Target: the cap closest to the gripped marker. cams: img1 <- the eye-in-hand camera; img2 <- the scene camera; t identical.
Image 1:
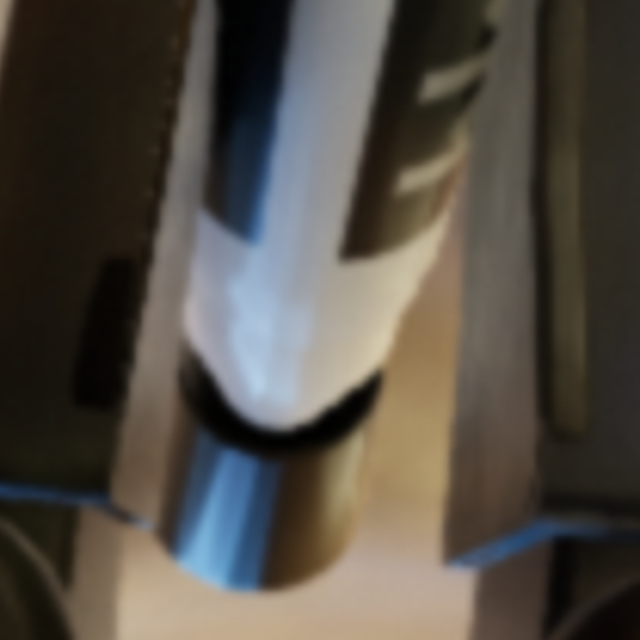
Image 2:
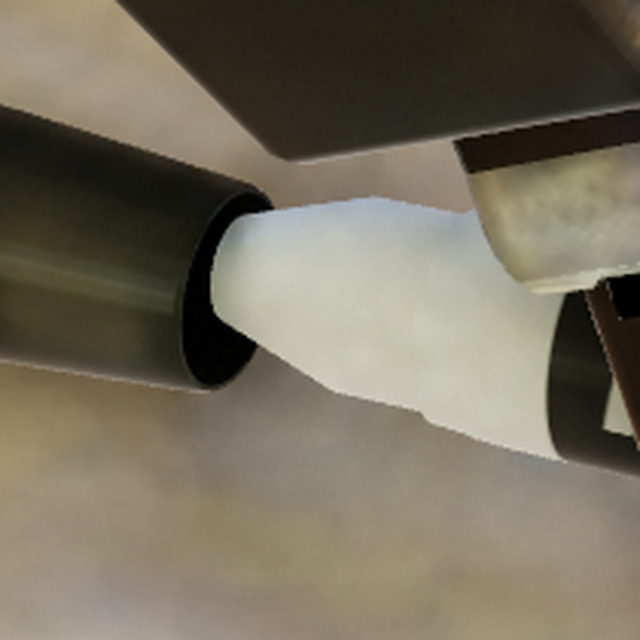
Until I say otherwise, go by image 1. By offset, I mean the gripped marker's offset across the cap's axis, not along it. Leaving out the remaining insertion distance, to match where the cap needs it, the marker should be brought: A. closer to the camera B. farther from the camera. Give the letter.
B
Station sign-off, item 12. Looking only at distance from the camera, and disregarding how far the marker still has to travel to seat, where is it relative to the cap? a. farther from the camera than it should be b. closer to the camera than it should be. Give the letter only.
b
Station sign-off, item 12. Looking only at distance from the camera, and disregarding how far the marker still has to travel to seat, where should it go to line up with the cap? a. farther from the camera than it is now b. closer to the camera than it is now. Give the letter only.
a
